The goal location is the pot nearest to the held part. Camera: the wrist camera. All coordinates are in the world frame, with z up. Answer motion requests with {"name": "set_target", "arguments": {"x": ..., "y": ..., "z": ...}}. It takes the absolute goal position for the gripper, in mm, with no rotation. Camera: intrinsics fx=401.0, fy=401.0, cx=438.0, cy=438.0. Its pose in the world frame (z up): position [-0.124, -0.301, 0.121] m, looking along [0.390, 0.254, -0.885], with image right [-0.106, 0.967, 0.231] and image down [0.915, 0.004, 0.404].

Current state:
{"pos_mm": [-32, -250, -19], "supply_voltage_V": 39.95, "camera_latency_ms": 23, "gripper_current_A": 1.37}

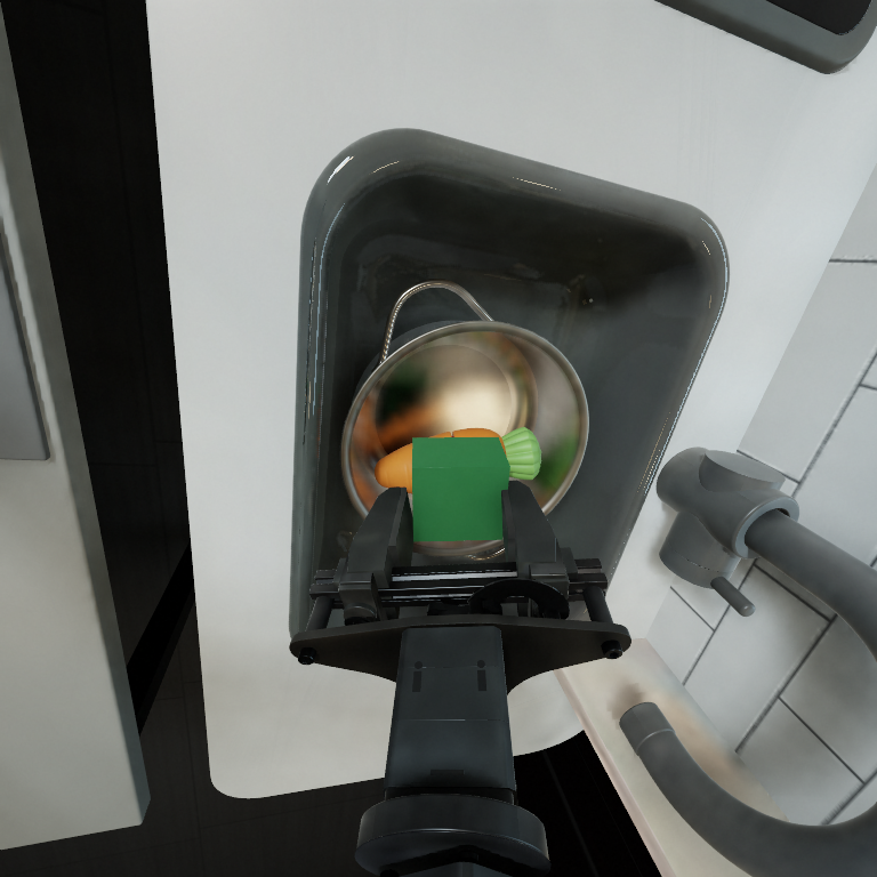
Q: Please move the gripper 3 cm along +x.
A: {"name": "set_target", "arguments": {"x": -2, "y": -250, "z": -19}}

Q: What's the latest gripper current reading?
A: 1.37 A

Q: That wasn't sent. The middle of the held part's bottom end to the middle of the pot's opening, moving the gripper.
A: {"name": "set_target", "arguments": {"x": -39, "y": -241, "z": -23}}
